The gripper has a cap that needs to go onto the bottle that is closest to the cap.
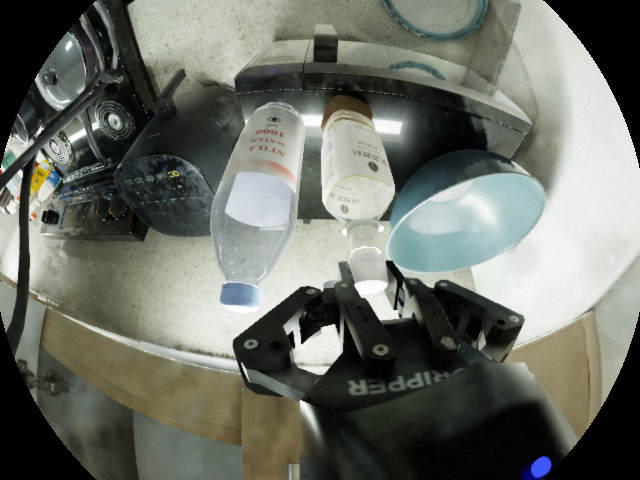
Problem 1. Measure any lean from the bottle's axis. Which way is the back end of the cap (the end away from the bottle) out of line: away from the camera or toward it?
Toward it

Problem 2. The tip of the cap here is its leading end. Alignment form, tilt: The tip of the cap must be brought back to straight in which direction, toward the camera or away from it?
The tip must be brought back 5° toward the camera.

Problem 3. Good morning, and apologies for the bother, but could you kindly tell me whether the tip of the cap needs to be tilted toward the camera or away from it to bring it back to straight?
Toward
